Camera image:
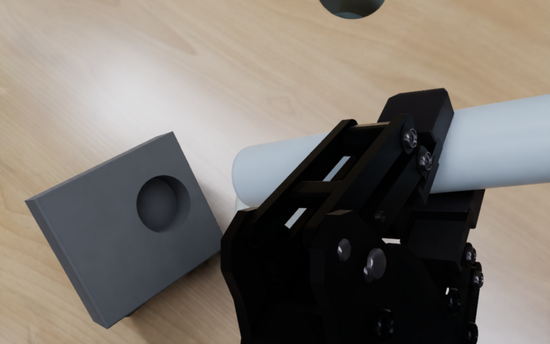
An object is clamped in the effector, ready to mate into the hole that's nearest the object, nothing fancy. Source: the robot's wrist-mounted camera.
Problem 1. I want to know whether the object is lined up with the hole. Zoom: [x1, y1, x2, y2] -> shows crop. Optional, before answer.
[80, 90, 320, 330]
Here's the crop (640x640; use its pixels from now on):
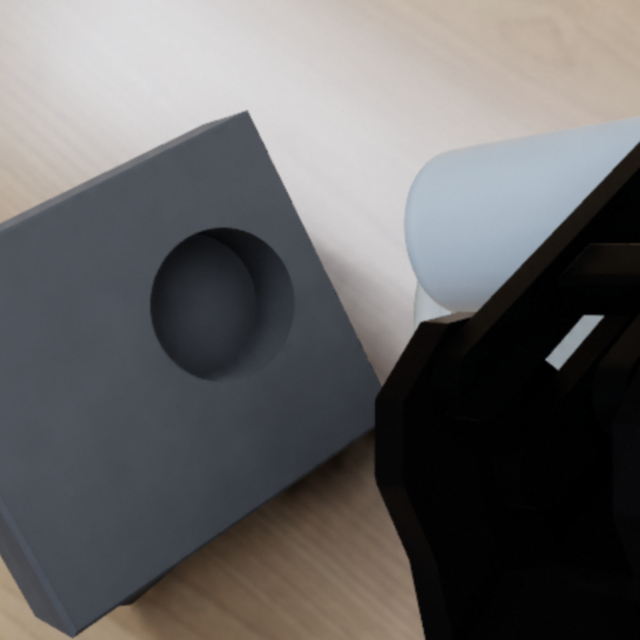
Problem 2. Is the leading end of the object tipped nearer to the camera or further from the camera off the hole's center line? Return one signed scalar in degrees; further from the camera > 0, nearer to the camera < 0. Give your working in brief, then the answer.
If it were straight, the object would be seen about 33° from end-on
It's seen about 51° from end-on
Its tail end leans 51 - 33 = 18° further from the camera, so its leading end points nearer to the camera
Answer: -18
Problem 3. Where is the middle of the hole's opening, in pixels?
(224, 304)
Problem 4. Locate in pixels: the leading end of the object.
(454, 233)
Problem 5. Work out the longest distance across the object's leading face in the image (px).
164
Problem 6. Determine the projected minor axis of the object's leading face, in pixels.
104
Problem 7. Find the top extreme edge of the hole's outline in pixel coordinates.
(219, 227)
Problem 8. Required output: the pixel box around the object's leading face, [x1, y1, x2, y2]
[399, 152, 505, 316]
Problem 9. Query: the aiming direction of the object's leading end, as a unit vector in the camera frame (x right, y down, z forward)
[-0.80, 0.11, 0.59]
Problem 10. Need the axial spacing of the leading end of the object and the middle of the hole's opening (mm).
83.7
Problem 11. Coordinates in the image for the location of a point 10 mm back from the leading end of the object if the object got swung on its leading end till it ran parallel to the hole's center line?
(494, 229)
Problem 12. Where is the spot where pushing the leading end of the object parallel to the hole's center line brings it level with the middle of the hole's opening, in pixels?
(221, 259)
